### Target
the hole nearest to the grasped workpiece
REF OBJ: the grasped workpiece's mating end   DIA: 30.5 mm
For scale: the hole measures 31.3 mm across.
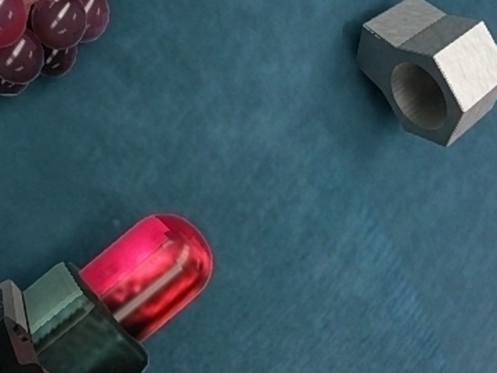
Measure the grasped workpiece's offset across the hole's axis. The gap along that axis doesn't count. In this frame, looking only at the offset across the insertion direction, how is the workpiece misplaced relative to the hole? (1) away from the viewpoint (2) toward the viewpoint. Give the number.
2
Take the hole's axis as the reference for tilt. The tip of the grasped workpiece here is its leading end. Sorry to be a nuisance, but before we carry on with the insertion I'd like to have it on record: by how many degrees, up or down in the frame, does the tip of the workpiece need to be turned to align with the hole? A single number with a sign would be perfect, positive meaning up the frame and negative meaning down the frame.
-8°
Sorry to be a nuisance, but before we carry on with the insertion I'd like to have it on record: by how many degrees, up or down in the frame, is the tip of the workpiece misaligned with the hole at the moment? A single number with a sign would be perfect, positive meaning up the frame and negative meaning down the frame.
+8°
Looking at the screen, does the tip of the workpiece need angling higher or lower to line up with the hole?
Lower
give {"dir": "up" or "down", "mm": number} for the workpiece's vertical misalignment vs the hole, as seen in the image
{"dir": "up", "mm": 4.9}
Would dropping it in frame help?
Yes
